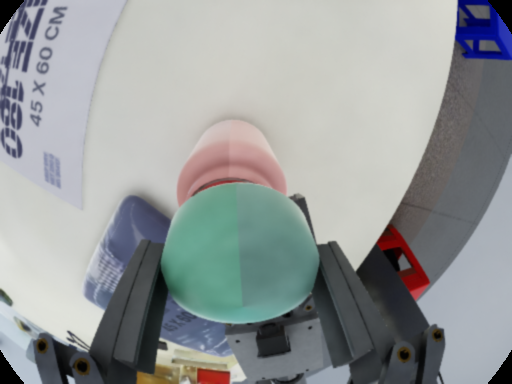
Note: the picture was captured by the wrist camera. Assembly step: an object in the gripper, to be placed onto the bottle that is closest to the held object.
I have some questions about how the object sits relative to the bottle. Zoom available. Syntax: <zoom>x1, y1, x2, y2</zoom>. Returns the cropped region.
<zoom>110, 120, 350, 360</zoom>
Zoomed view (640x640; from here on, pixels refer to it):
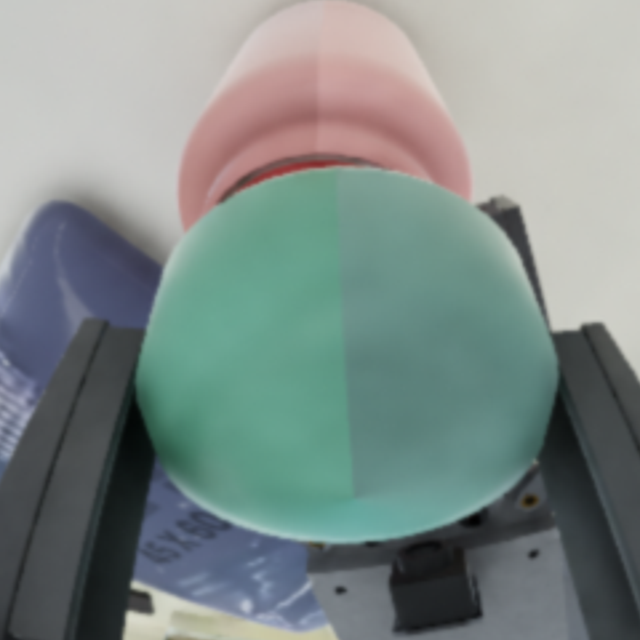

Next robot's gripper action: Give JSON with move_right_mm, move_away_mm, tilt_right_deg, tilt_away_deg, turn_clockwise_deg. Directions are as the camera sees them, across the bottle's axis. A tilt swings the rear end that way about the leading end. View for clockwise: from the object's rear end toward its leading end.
{"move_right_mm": -4.2, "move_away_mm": -3.9, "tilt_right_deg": 0, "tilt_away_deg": 0, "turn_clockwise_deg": 0}
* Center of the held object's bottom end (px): (344, 319)
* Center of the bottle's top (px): (323, 260)
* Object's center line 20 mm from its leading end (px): (348, 395)
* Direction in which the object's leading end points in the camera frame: [-0.10, -0.49, 0.87]
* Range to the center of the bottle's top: 12.2 cm
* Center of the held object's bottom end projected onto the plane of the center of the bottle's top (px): (342, 274)
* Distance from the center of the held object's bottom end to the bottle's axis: 0.57 cm
